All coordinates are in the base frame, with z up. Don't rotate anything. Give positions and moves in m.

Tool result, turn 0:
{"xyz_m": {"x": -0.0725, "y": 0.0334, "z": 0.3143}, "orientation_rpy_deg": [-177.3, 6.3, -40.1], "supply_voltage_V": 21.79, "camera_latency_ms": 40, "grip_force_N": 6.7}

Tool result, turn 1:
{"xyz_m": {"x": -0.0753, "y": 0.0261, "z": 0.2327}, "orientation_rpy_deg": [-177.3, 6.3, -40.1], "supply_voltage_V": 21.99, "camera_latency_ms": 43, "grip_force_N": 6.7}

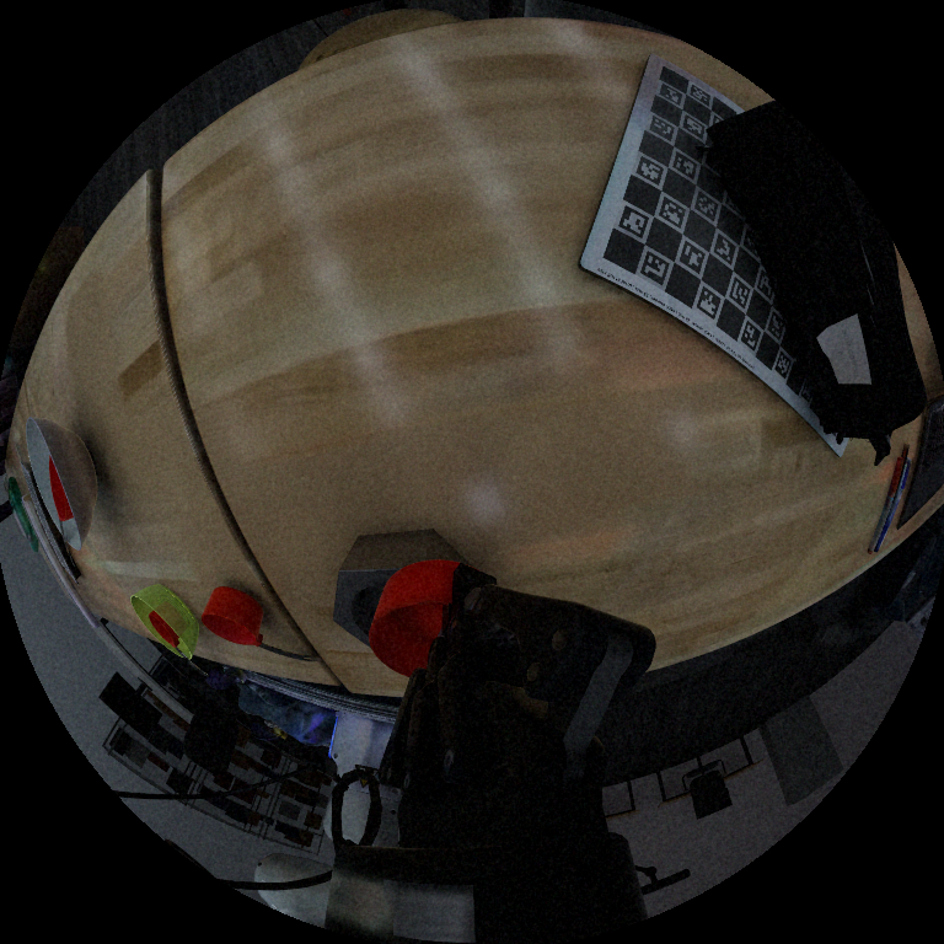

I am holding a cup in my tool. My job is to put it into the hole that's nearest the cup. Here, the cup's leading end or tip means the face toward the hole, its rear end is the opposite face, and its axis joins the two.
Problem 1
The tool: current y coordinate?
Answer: 0.0261
